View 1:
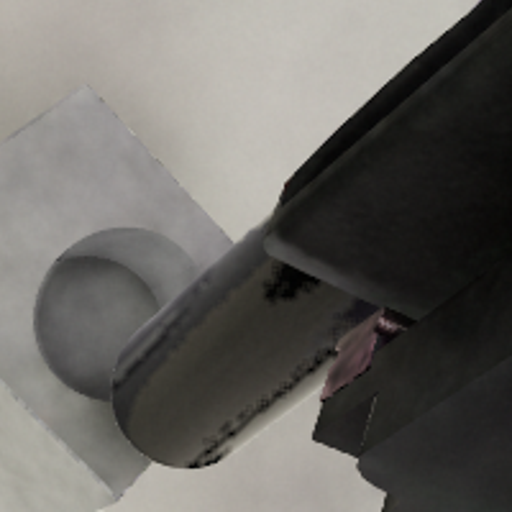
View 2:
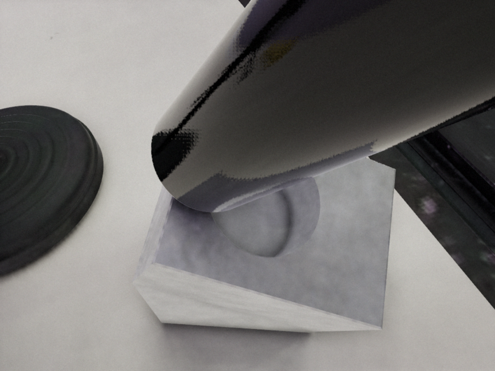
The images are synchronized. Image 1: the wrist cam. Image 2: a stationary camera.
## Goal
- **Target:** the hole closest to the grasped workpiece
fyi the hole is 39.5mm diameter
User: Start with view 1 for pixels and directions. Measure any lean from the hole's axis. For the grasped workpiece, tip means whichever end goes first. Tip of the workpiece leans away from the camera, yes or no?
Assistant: No
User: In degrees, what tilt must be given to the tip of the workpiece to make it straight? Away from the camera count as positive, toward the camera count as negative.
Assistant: +2.3°
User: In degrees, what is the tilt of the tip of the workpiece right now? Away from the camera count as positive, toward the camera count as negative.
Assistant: -2.3°
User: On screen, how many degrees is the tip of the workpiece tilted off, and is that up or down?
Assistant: 7.3°, down
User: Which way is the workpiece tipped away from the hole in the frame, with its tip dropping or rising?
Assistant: dropping
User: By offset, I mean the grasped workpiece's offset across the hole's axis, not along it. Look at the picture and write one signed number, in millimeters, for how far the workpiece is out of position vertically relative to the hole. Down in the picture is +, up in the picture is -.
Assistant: +22.7 mm
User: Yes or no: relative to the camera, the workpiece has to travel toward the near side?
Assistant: Yes
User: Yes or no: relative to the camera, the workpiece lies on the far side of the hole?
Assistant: Yes
